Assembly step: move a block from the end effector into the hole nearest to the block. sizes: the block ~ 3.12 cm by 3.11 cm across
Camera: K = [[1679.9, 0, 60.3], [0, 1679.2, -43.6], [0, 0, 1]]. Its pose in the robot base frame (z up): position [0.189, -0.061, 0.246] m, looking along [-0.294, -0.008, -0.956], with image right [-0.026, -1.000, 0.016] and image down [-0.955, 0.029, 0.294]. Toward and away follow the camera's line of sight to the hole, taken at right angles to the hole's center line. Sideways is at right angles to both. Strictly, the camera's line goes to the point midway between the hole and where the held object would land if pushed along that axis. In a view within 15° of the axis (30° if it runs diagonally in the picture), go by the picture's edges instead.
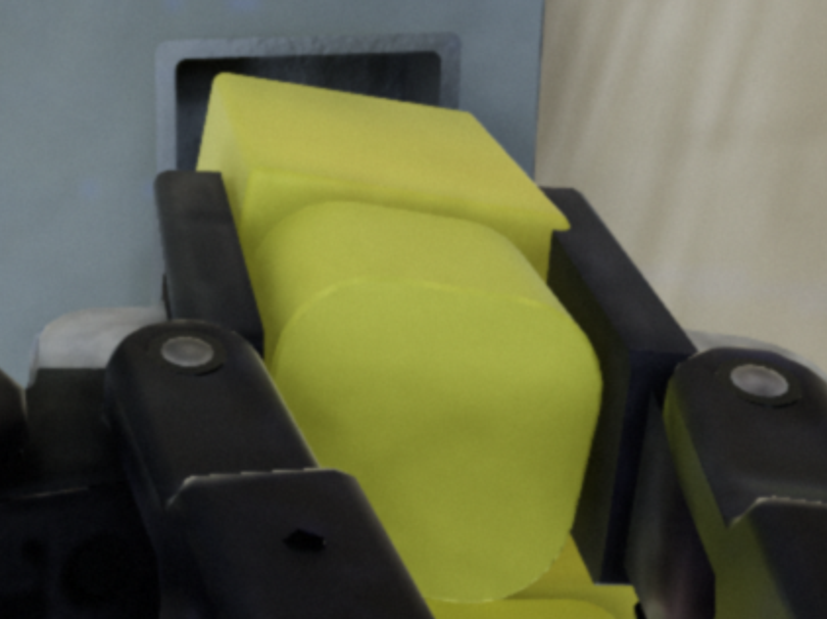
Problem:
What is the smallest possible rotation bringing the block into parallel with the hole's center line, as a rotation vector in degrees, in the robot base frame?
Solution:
[1, -7, 0]

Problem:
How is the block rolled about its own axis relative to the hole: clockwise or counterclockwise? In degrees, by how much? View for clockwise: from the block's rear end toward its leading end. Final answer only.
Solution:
11° clockwise

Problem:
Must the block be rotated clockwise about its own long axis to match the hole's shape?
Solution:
No

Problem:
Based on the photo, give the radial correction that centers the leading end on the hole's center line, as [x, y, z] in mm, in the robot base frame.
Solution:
[0.6, 0.1, 0.0]

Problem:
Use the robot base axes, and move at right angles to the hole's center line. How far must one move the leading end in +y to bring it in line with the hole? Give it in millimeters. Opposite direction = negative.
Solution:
0

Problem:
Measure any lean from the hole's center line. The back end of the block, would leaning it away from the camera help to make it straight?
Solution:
Yes

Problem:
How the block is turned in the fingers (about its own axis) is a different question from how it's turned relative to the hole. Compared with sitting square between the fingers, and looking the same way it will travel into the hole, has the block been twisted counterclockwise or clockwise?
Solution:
clockwise

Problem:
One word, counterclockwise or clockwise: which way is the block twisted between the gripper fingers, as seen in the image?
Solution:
clockwise

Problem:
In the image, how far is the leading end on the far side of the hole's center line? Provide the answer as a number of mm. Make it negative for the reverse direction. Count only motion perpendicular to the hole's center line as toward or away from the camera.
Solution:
1

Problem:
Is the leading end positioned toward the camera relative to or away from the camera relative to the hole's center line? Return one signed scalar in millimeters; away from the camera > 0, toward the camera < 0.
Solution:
1
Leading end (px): (320, 218)
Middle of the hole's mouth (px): (306, 177)
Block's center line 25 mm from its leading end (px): (357, 296)
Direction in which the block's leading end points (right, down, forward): [0.00, -0.17, 0.99]

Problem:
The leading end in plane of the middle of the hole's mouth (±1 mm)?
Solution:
No
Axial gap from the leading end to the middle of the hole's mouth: 10 mm
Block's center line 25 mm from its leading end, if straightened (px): (359, 325)
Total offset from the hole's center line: 1 mm
